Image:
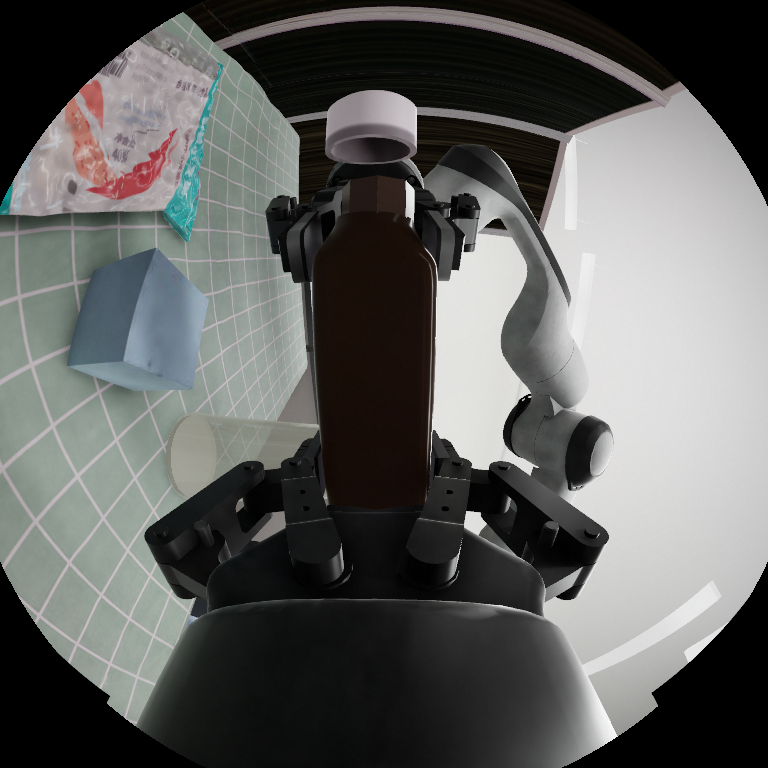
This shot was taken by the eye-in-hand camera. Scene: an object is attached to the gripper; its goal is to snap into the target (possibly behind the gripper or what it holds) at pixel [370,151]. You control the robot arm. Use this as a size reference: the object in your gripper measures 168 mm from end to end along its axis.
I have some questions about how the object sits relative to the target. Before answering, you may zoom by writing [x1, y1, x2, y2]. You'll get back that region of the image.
[180, 20, 580, 420]
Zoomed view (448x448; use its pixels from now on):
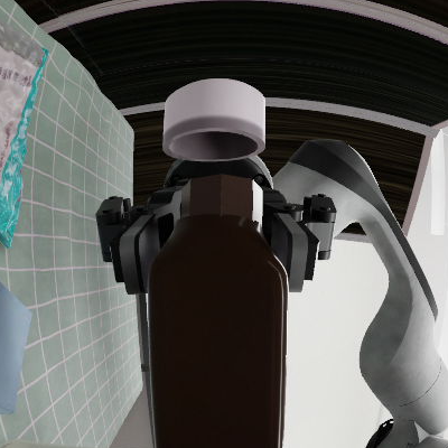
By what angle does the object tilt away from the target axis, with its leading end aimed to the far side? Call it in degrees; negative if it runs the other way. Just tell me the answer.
8
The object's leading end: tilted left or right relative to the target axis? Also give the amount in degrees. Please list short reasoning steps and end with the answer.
Leading end at (222, 188)
50 mm back along its center line: (220, 314)
If it were straight, that would be at (222, 312)
The difference has a component of 2.3 px left
At about 2.59 px/mm, that's 2.3 / 2.59 = 0.9 mm
Its rear end leans asin(0.9 / 50) = 1° that way, so its leading end points right
So: 1° right
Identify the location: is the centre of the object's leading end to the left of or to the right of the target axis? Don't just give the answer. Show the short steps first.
Leading end at (222, 188), target at (213, 146)
Gap along the axis ≈ 15.6 mm
Pushed straight in, it lands at (221, 152)
Its miss has a component of 8.3 px right
Scale that way ≈ 2.71 px/mm
Offset = 8.3 / 2.71 = 3.1 mm
So: Right
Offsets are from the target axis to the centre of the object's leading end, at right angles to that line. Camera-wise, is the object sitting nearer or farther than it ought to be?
farther
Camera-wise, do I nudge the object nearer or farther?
nearer
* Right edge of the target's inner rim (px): (258, 147)
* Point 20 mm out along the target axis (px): (213, 195)
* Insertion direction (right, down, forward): [0.00, -0.90, -0.43]
